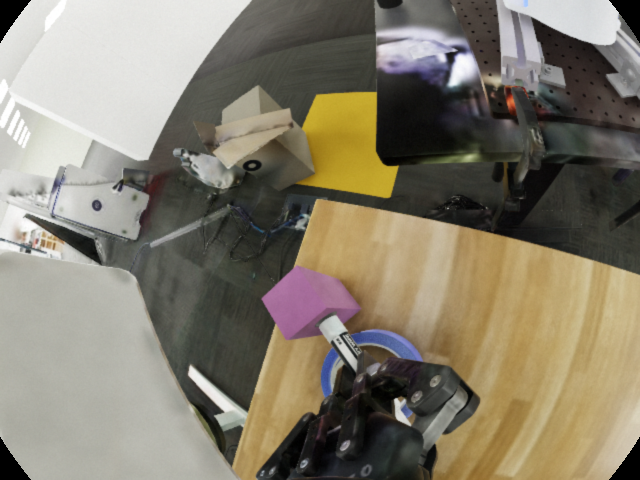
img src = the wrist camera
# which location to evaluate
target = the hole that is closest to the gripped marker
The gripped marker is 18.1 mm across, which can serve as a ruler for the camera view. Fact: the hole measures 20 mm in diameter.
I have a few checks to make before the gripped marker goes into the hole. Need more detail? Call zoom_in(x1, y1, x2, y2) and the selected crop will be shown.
zoom_in(270, 270, 370, 370)
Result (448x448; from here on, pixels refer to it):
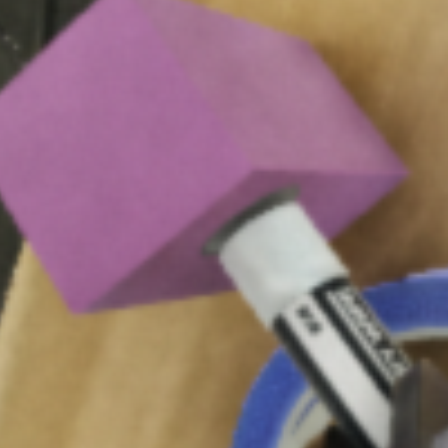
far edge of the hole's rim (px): (257, 231)
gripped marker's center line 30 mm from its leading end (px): (349, 359)
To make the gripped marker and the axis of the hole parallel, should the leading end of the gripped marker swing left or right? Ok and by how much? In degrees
left, 1°
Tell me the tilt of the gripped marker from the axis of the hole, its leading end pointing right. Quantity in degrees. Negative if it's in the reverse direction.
1
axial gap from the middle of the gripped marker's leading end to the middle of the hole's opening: 0.26 cm
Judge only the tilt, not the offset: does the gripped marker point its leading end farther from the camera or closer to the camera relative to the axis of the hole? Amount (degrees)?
farther, 5°
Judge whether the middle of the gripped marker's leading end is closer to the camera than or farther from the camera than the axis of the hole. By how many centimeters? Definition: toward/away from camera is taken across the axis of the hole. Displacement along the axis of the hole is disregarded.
Unclear from this view: probably between 1.00 cm closer and 0.60 cm farther. A closer look or another angle would help.
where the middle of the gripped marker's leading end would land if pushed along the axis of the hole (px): (251, 221)
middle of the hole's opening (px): (250, 221)
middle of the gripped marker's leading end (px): (259, 232)
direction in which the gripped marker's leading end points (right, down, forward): [-0.53, -0.65, 0.54]
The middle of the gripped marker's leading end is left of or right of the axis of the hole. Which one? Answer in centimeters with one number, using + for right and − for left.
0.01
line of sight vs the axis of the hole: 77°
